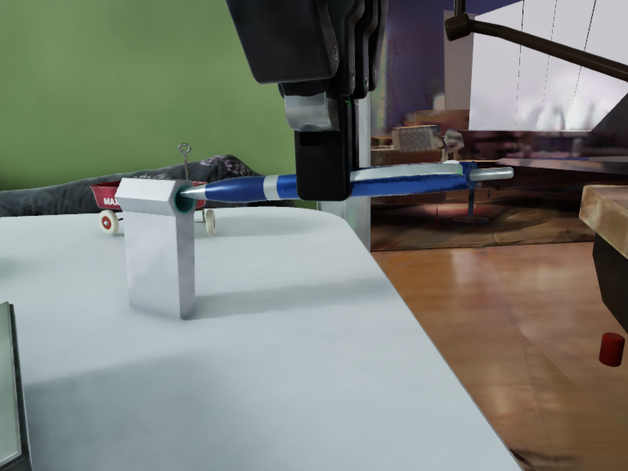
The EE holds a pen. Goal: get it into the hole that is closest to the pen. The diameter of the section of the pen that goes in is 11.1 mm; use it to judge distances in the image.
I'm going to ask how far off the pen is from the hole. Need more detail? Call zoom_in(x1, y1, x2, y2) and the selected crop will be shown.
zoom_in(130, 130, 250, 250)
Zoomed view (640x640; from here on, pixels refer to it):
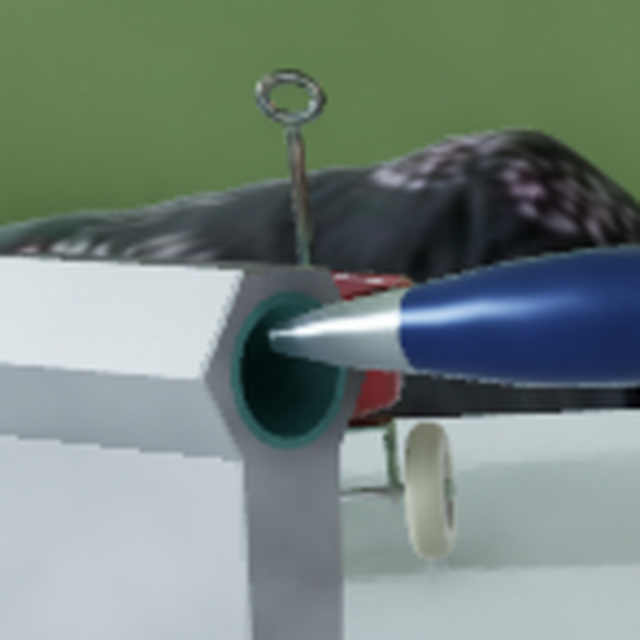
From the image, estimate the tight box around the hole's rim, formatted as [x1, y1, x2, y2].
[240, 303, 338, 438]
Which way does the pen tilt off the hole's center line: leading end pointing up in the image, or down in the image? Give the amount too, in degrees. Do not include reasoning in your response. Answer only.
6.6° down
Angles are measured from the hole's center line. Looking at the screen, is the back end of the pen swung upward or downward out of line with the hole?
upward
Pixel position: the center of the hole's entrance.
[290, 371]
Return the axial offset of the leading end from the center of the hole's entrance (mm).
0.5
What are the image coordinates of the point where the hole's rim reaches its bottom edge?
[286, 438]
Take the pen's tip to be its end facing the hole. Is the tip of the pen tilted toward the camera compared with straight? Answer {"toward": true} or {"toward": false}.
{"toward": true}
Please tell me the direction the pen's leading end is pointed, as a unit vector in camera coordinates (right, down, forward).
[-0.94, 0.02, 0.35]
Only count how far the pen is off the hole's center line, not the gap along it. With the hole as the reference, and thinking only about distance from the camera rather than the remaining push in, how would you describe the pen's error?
Closer to the camera than the target
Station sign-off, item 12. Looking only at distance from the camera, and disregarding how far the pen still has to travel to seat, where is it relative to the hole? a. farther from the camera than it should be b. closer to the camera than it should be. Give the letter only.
b
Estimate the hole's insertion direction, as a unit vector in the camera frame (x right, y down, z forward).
[-0.88, -0.10, 0.47]
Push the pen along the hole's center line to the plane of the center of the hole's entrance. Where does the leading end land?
[272, 338]
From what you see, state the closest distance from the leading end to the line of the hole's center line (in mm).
3.6
